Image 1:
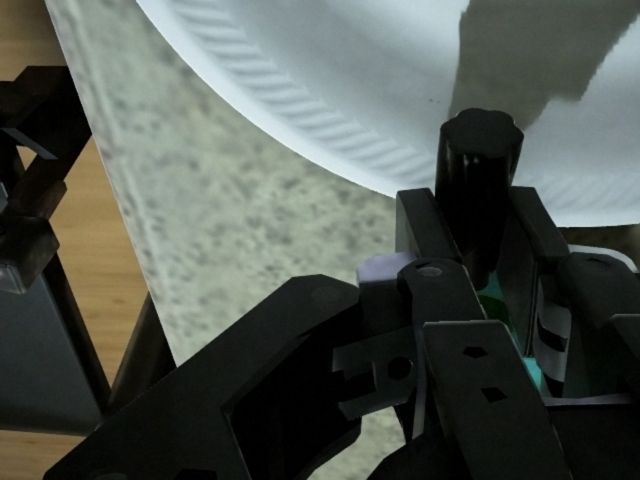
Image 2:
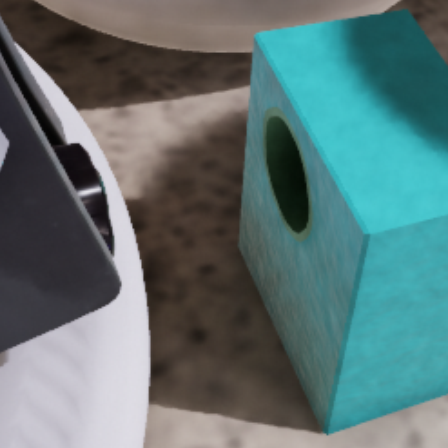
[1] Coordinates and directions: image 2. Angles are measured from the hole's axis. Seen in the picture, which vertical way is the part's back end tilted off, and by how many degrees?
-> Up, 3°

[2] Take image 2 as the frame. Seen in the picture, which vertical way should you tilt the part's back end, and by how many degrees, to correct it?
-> Down, 3°

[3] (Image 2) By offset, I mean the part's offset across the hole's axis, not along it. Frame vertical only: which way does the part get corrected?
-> Toward the bottom

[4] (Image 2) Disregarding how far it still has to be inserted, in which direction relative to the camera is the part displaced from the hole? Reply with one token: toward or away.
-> toward

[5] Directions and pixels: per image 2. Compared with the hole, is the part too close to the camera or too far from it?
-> Too close
